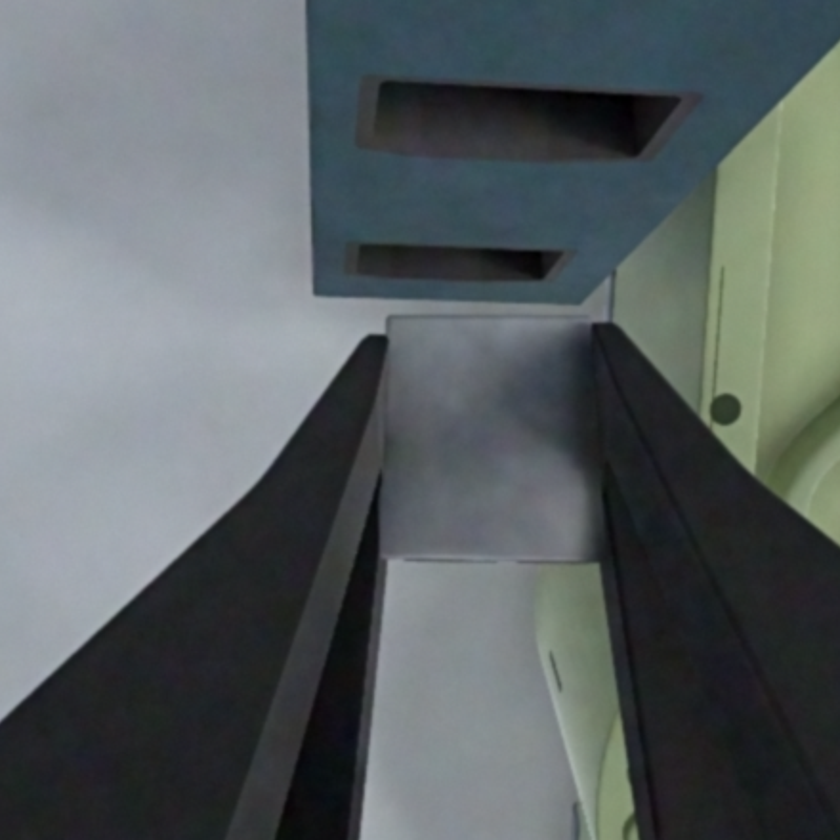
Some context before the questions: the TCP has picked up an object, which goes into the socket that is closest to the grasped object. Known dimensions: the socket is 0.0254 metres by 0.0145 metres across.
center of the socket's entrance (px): (455, 264)
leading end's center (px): (488, 326)
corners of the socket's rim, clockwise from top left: (359, 243), (565, 251), (540, 283), (355, 276)
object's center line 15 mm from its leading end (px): (490, 457)
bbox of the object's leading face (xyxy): [385, 312, 593, 338]
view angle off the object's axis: 77°
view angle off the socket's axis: 74°
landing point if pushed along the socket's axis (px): (486, 262)
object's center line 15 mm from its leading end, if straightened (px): (491, 457)

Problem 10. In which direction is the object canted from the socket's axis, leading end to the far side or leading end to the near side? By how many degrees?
0°

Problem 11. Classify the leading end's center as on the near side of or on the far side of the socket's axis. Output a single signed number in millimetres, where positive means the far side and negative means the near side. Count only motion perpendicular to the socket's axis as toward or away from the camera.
-0.6

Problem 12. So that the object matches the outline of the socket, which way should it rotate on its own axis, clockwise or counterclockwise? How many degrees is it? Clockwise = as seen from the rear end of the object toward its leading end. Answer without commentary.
clockwise, 9°

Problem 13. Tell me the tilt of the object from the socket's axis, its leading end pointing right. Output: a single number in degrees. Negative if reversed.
0

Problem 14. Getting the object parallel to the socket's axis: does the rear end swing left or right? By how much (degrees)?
0°
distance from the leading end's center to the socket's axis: 4.0 mm
